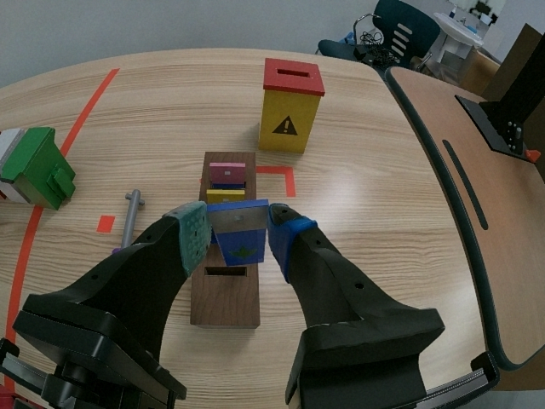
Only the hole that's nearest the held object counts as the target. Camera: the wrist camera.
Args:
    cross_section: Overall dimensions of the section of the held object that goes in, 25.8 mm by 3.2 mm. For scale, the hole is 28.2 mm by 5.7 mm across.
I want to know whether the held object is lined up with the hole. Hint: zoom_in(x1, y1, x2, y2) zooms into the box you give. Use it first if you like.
zoom_in(170, 180, 310, 320)
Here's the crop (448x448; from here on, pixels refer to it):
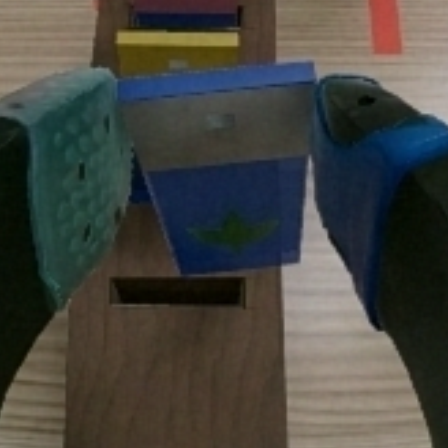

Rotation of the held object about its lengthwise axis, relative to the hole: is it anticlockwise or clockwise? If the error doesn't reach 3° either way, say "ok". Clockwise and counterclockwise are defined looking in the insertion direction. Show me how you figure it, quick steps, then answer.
Across its leading end, its midline runs from (179, 269) to (299, 257)
Matched to the hole, that would run from (179, 264) to (299, 262)
So it's rolled about 6° anticlockwise
Answer: anticlockwise

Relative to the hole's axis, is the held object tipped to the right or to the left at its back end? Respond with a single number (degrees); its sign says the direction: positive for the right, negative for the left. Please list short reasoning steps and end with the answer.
Leading end at (239, 263)
50 mm back along its center line: (226, 164)
If it were straight, that would be at (244, 167)
The difference has a component of 18.1 px to the left
At about 6.35 px/mm, that's 18.1 / 6.35 = 2.9 mm
Its back end leans asin(2.9 / 50) = 3° that way, so its leading end points to the right
Answer: -3

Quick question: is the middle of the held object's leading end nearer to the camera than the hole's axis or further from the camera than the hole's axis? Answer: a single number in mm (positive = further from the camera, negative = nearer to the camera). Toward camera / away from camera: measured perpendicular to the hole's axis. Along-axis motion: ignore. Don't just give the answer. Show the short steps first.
Leading end at (239, 263), hole at (175, 292)
Gap along the axis ≈ 3.3 mm
Pushed straight in, it lands at (239, 268)
Its miss has a component of 20.4 px further from the camera
Scale that way ≈ 4.39 px/mm
Offset = 20.4 / 4.39 = 4.6 mm
Answer: +4.6

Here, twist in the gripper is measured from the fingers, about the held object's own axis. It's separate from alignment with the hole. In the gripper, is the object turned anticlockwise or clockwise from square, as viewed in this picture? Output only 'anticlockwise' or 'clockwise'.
anticlockwise

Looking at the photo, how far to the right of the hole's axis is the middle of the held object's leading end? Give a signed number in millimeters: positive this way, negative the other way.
+14.0

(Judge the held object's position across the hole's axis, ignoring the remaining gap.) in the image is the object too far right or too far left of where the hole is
too far right
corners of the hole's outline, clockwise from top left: (109, 276), (242, 279), (243, 307), (108, 305)
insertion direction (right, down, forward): [-0.12, 0.51, 0.85]
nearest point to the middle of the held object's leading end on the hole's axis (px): (174, 288)
